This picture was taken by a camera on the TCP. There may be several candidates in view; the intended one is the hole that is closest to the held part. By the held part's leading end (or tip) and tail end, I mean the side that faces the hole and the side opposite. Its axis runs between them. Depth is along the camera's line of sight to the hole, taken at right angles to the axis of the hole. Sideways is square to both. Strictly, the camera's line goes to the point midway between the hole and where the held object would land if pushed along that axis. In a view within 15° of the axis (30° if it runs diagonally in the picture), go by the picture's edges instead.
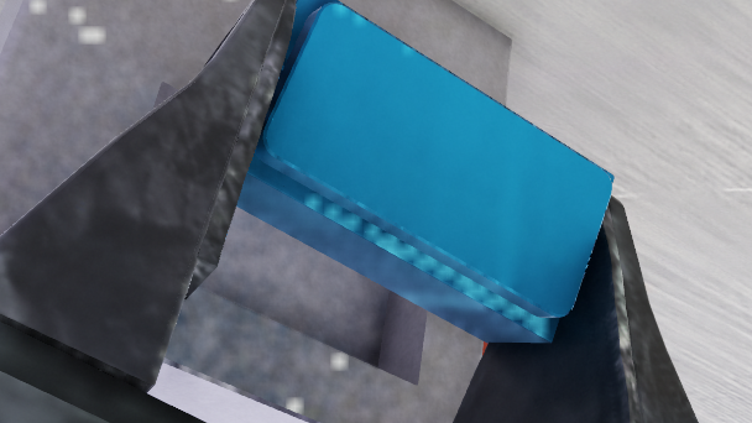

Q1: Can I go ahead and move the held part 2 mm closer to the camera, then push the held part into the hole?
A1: Not yet. Tilt the held part's tail end 7 degrees up in the image and 17 degrees farther from the camera, pivoting on its leading end. Roll it 4 degrees counterclockwise, as seen from its tail end. Then make that move, and push it straight in.
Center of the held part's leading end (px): (379, 184)
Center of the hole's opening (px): (292, 236)
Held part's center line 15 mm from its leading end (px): (422, 171)
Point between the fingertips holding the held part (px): (406, 145)
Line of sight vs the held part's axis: 29 degrees
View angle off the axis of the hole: 39 degrees
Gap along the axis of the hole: 25 mm
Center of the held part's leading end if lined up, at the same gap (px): (372, 191)
